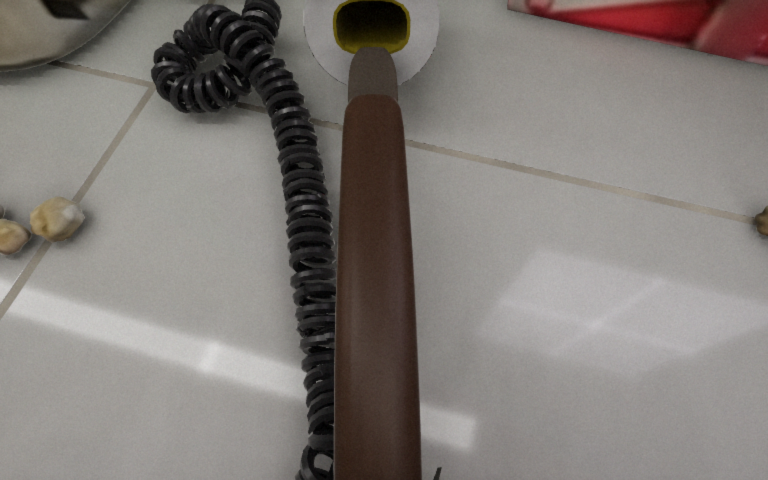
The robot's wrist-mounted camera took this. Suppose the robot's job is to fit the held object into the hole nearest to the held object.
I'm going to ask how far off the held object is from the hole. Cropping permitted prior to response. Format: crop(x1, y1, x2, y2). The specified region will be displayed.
crop(260, 0, 530, 270)
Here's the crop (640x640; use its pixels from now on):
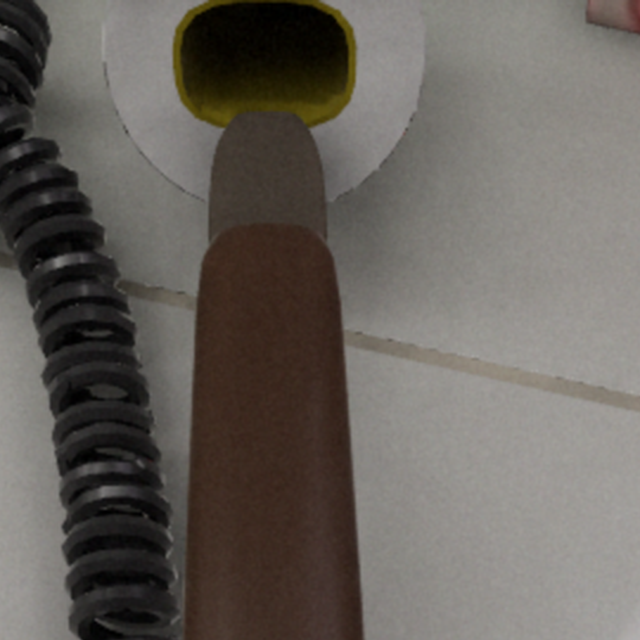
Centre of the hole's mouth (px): (264, 65)
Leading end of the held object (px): (266, 114)
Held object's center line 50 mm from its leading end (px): (270, 430)
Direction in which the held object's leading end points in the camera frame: [-0.02, -0.90, 0.43]
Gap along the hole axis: 0.57 cm
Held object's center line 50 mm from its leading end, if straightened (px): (258, 323)
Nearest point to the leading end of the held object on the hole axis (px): (264, 83)
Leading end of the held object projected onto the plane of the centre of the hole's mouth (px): (266, 96)

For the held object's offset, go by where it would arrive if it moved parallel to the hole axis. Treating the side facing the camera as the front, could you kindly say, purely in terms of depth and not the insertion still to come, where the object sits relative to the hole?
Behind it

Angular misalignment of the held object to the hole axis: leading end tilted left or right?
Left

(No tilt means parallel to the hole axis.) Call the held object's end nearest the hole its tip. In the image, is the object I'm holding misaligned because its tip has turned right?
No

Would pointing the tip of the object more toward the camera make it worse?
Yes

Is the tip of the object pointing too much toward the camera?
Yes
